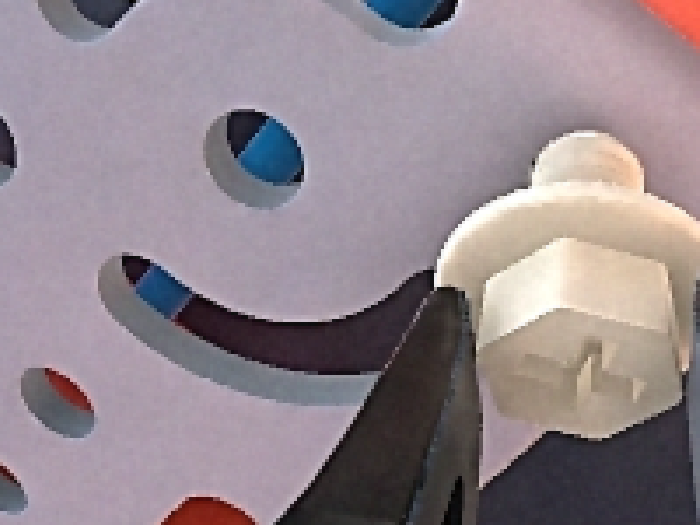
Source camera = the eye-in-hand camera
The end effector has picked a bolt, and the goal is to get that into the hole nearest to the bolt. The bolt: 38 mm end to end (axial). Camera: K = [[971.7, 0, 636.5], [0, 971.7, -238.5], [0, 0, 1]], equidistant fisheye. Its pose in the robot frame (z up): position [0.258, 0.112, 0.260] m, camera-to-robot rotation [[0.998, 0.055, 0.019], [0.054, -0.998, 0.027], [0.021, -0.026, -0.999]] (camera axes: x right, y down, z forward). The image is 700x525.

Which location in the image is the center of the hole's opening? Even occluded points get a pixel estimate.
(584, 185)

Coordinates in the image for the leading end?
(585, 165)

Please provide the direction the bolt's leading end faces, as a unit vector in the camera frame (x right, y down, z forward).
[-0.02, -0.22, 0.97]

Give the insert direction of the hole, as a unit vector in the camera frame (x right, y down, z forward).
[-0.02, 0.03, 1.00]

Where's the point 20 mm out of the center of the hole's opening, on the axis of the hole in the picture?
(579, 250)

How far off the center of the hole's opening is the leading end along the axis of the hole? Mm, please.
2 mm

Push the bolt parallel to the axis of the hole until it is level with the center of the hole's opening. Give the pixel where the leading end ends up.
(586, 160)

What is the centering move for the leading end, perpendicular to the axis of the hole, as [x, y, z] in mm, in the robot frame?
[-0.1, -3.7, 0.0]

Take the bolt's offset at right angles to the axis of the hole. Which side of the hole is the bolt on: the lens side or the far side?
the lens side

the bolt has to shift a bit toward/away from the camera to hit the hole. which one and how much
away, 4 mm

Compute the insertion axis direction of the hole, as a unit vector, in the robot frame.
[0.00, 0.00, -1.00]

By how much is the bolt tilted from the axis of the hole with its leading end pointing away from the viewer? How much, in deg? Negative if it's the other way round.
-14

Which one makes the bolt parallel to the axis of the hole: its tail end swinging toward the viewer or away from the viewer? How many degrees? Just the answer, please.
14° toward

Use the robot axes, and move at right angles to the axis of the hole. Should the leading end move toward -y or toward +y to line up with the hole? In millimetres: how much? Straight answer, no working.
4 mm -y

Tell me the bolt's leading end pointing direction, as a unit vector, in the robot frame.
[-0.01, 0.25, -0.97]

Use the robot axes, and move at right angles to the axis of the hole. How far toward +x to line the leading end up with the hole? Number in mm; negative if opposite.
0
